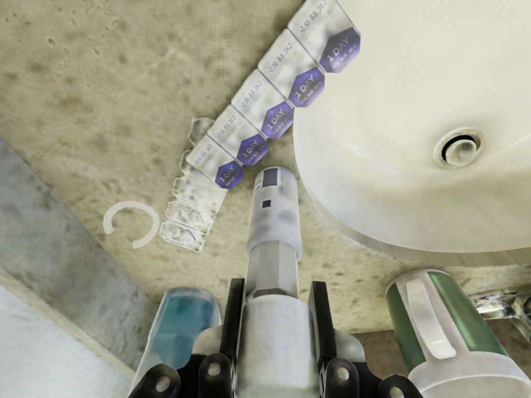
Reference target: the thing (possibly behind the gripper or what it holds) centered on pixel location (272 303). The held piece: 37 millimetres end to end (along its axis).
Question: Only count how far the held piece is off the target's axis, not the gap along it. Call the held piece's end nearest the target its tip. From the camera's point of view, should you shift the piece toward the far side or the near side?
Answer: The far side
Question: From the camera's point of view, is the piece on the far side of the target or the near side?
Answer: The near side
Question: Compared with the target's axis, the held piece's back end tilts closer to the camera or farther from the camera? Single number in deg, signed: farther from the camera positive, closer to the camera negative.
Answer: 1
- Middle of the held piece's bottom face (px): x=277, y=312
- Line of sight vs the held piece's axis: 59°
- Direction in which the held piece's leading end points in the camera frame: [0.05, -0.60, 0.80]
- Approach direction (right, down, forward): [0.05, -0.59, 0.81]
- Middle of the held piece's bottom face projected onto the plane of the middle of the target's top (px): x=277, y=299
